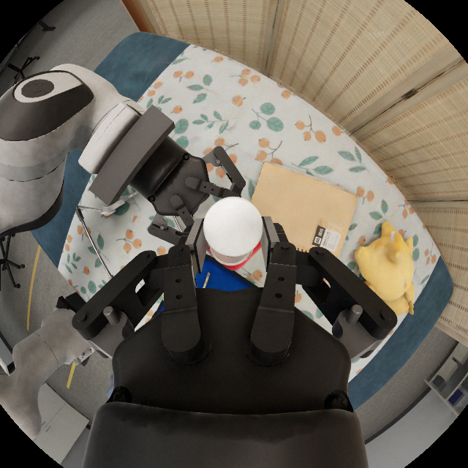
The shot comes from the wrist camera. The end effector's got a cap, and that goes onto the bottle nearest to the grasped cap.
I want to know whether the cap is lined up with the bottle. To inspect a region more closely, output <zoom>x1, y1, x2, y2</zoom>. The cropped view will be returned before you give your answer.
<zoom>160, 130, 310, 280</zoom>
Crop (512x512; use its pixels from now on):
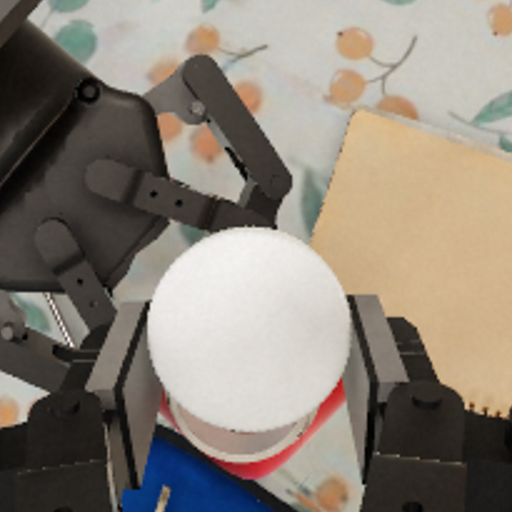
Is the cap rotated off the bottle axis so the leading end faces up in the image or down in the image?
up
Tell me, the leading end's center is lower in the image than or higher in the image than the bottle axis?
higher
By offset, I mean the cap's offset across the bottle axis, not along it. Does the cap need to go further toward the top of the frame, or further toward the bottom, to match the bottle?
Further toward the bottom
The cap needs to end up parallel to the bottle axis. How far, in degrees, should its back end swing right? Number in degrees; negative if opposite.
-1
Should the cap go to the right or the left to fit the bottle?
It should go to the left.
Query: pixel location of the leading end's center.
(251, 320)
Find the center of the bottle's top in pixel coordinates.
(240, 393)
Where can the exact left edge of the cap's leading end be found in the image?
(157, 320)
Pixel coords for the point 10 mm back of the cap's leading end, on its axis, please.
(249, 329)
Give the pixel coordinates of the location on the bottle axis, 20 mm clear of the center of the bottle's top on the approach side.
(235, 410)
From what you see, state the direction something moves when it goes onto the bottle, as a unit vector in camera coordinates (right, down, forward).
[0.03, -0.11, 0.99]
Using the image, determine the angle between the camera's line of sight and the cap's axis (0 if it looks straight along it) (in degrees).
10
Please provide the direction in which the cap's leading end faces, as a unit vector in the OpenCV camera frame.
[0.02, -0.22, 0.98]
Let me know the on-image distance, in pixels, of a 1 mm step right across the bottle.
4.4
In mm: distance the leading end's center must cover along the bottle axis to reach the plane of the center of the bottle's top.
Hard to tell from nearly end-on: roughly 0 to 10 mm. A side view would help.
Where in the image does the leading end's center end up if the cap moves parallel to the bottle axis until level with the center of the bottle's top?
(251, 318)
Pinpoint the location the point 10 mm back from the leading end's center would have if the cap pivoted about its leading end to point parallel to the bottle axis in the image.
(249, 323)
